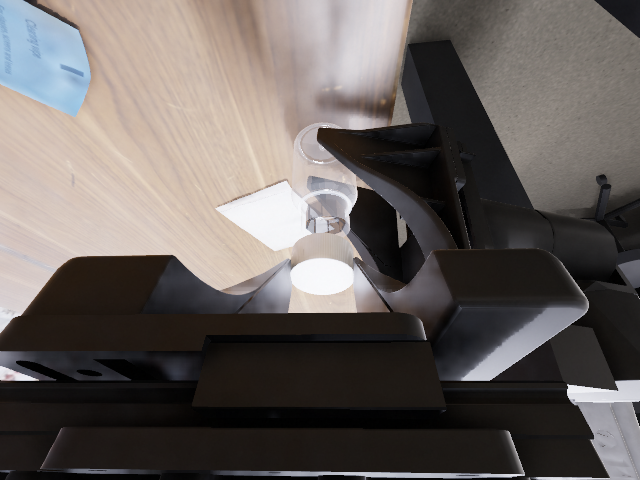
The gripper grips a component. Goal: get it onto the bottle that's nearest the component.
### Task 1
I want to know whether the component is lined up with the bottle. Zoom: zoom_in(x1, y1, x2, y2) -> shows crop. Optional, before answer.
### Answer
zoom_in(280, 200, 380, 300)
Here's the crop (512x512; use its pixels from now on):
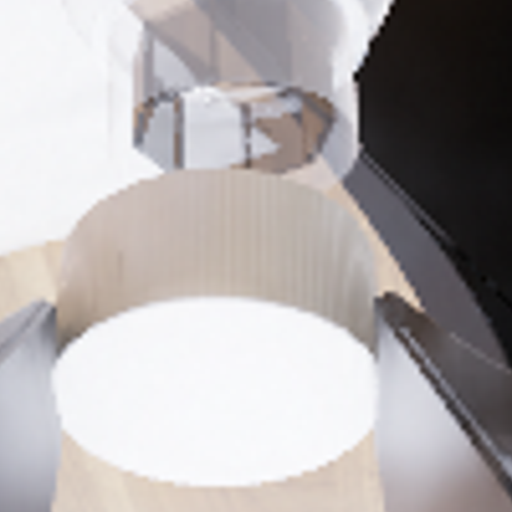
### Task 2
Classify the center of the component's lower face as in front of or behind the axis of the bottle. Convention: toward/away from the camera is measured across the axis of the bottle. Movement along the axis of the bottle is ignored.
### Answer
in front
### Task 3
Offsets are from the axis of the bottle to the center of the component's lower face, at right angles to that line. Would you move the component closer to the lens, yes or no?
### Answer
No
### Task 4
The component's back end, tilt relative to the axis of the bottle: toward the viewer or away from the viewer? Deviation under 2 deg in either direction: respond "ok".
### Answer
toward
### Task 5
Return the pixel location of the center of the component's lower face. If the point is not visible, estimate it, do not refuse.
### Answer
[217, 273]
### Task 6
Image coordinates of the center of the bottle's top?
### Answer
[231, 135]
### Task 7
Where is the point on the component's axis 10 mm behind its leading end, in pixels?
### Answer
[216, 342]
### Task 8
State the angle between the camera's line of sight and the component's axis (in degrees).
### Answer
51
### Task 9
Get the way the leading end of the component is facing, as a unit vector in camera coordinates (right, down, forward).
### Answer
[0.01, -0.75, 0.66]
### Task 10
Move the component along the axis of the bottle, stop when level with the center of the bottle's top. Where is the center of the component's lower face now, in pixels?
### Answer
[214, 122]
